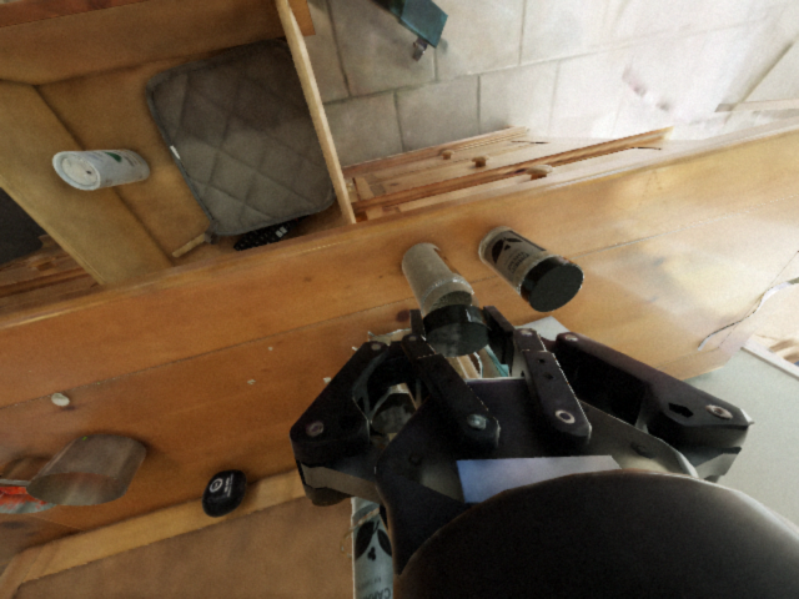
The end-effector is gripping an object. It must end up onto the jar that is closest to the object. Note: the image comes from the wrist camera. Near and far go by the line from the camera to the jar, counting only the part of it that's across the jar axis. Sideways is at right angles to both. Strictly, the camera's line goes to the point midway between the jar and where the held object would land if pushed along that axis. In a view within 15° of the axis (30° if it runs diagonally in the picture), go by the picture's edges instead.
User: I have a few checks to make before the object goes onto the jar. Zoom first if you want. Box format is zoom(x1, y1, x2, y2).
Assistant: zoom(380, 250, 520, 390)
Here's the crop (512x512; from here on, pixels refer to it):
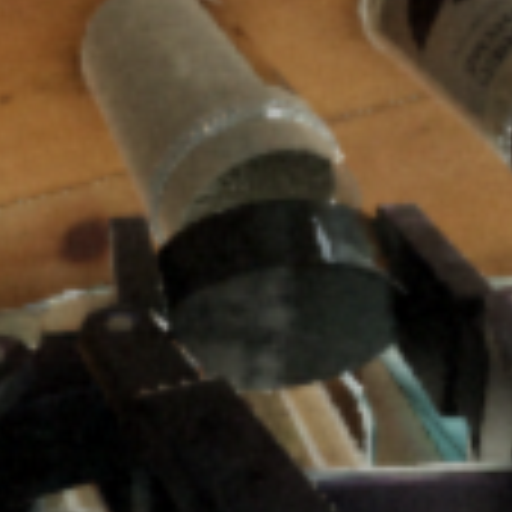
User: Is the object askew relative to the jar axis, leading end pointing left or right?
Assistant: right
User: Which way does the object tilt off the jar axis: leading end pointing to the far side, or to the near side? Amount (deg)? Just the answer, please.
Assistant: near side, 10°
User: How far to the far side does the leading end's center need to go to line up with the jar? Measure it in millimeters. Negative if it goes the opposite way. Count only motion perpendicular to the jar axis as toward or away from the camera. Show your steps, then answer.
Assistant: Leading end at (267, 272), jar at (268, 228)
Gap along the axis ≈ 20.7 mm
Pushed straight on, it lands at (228, 206)
Its miss has a component of 39.1 px to the near side
Scale that way ≈ 3.7 px/mm
Offset = 39.1 / 3.7 = 10.6 mm
Final answer: 10.6
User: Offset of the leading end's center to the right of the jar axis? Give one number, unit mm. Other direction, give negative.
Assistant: -4.5
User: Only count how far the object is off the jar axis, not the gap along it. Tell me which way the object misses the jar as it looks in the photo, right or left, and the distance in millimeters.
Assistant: Left, 4.5 millimeters
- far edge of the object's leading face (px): (307, 325)
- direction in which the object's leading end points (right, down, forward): [-0.02, -0.78, 0.63]
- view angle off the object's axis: 58°
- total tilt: 19°
